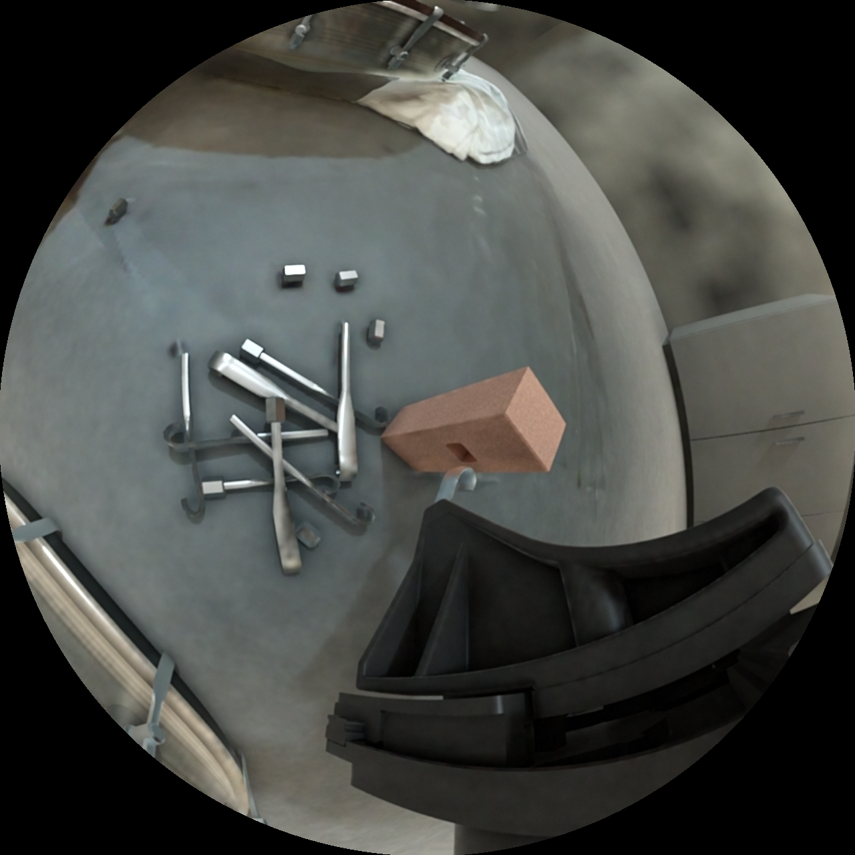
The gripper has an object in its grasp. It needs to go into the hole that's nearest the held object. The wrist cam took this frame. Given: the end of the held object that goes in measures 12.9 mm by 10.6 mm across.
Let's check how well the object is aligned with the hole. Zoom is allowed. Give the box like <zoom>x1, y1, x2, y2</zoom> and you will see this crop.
<zoom>430, 430, 530, 530</zoom>
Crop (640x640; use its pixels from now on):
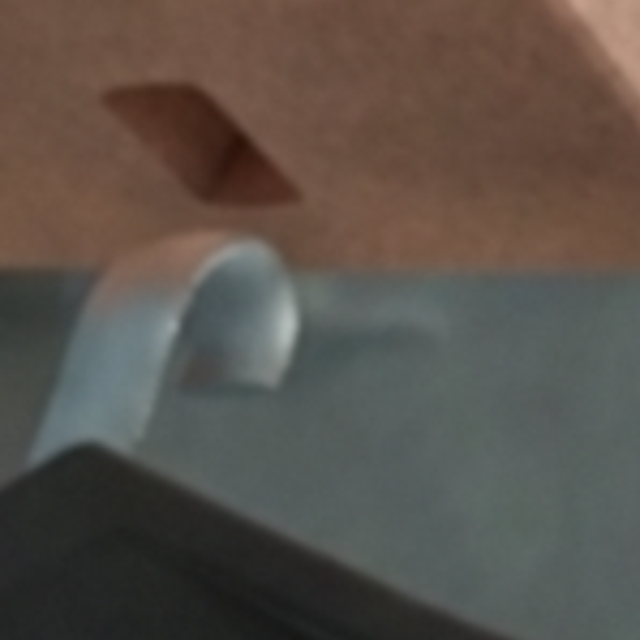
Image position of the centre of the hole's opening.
(200, 147)
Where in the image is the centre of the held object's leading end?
(224, 243)
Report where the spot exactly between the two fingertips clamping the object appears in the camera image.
(69, 496)
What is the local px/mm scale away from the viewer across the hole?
5.8
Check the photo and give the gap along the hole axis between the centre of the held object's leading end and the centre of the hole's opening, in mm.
6.2 mm
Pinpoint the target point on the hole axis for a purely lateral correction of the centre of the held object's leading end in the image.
(162, 211)
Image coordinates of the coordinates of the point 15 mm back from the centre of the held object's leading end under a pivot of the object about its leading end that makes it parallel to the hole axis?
(126, 410)
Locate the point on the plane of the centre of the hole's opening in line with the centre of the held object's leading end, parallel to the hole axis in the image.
(261, 177)
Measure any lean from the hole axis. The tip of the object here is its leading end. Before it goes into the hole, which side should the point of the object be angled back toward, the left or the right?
It should be angled back toward the right.
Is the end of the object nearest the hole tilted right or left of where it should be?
left
